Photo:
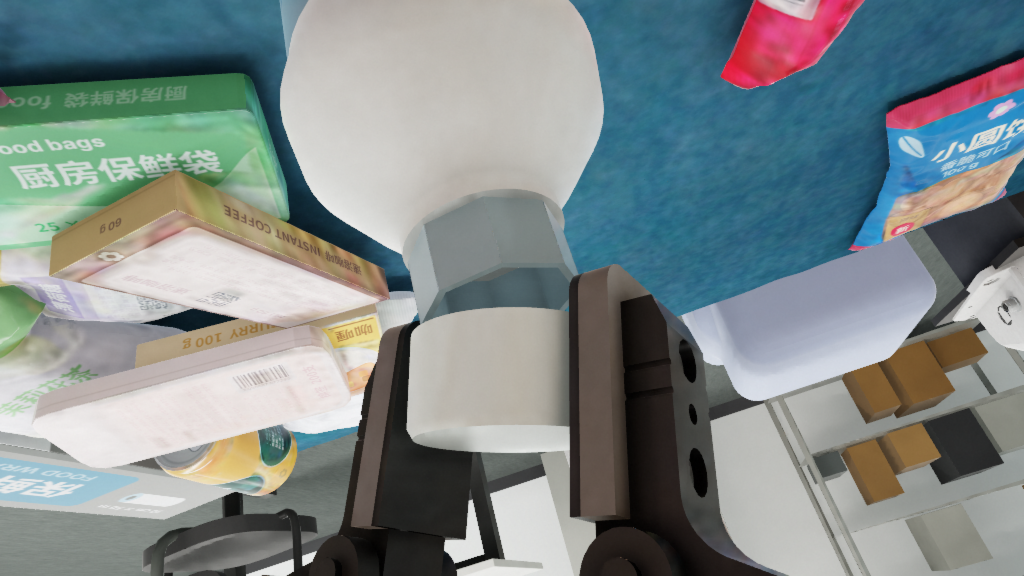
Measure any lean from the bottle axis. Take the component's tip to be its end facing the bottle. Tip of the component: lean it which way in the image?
Left

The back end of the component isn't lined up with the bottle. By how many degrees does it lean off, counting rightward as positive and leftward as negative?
-15°

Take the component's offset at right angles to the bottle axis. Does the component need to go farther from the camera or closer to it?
Closer to the camera, by 1 mm.

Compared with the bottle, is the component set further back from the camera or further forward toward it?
Further back

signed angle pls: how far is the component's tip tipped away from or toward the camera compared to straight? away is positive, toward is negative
-7°

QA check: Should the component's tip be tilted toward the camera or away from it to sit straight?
The tip should be tilted 7° away from the camera.

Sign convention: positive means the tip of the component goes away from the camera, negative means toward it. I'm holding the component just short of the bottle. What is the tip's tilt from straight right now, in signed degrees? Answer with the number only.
-7
